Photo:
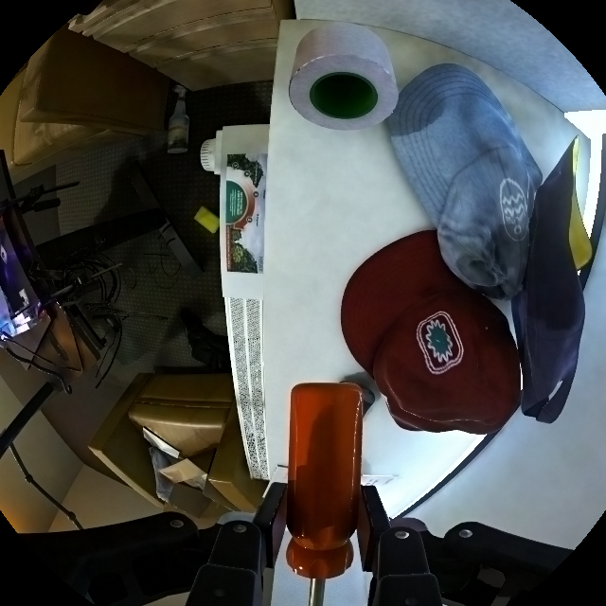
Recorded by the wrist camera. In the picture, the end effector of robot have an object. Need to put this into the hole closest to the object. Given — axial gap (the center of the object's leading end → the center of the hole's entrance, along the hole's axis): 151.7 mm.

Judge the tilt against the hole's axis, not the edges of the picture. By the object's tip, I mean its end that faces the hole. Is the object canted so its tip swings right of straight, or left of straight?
Left
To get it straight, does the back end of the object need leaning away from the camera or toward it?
Away from the camera
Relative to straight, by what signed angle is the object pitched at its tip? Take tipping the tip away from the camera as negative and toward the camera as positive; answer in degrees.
-17°
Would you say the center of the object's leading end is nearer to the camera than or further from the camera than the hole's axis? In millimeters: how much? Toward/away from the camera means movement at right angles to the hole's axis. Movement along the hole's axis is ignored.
1 mm nearer
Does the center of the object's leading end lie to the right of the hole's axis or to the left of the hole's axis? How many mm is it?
2 mm left
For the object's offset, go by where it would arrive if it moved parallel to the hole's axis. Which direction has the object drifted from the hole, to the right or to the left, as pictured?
It has drifted to the left.
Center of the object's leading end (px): (327, 383)
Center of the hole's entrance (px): (343, 97)
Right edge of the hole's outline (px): (374, 99)
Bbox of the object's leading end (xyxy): [294, 381, 359, 385]
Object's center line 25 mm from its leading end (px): (325, 443)
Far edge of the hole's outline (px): (343, 117)
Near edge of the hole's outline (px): (343, 74)
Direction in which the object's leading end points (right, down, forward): [0.03, -0.93, 0.36]
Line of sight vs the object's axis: 87 deg
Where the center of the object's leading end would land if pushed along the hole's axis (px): (340, 96)
